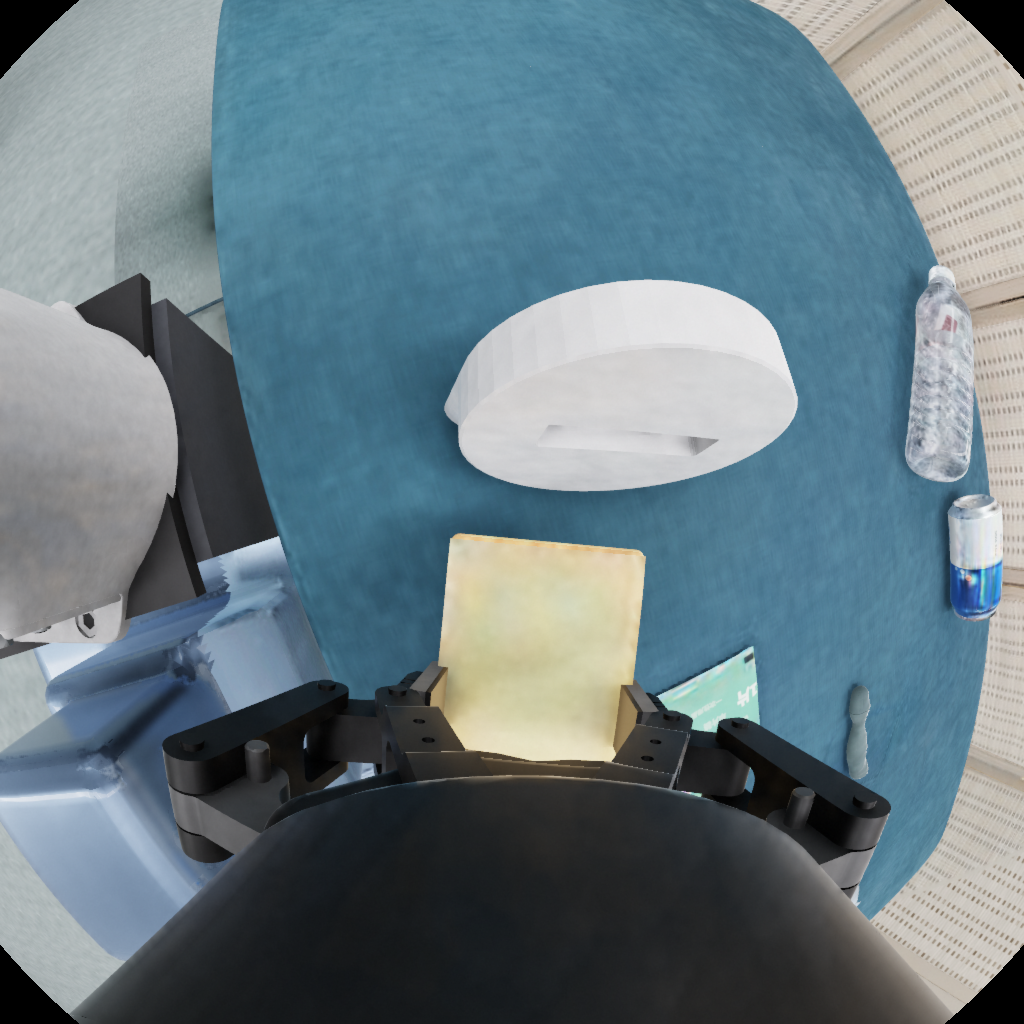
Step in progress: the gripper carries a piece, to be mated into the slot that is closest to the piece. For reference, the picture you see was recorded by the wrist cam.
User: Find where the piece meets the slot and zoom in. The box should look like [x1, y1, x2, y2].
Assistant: [300, 260, 880, 840]
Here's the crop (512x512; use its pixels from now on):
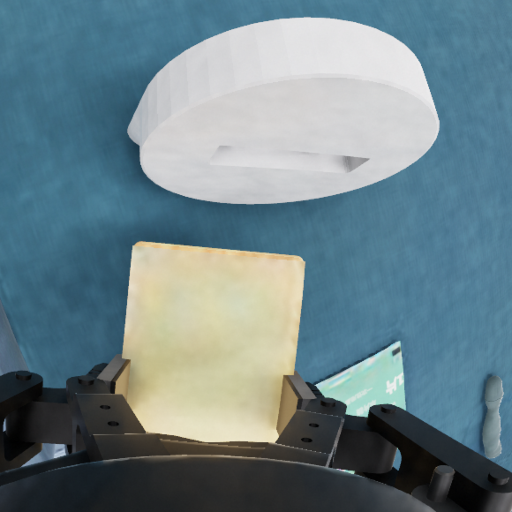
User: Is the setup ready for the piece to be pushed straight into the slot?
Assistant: No. Swing the piece's tail end 10° right and 6° towards the camera, pivoting on its leading end. Turn it 16° clockwise, as seen from its tail end. Move the piece 33.0 mm right and 4.2 mm towards the camera. Then guide it straight in.
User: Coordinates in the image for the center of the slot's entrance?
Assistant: (292, 160)
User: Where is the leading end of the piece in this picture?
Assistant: (219, 248)
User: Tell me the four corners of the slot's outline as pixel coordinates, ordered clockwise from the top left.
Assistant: (219, 145), (371, 158), (347, 173), (206, 164)
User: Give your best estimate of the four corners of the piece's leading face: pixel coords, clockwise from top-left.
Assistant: (135, 238), (303, 254), (295, 256), (142, 241)
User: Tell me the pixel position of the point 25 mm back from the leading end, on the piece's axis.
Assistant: (213, 309)
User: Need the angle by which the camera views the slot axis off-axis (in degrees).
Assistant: 68
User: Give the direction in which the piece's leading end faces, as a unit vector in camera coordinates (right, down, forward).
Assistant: [0.10, -0.99, 0.12]
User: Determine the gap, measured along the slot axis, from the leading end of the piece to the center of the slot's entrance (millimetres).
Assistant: 32.6
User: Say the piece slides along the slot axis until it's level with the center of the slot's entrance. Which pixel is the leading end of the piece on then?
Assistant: (214, 172)
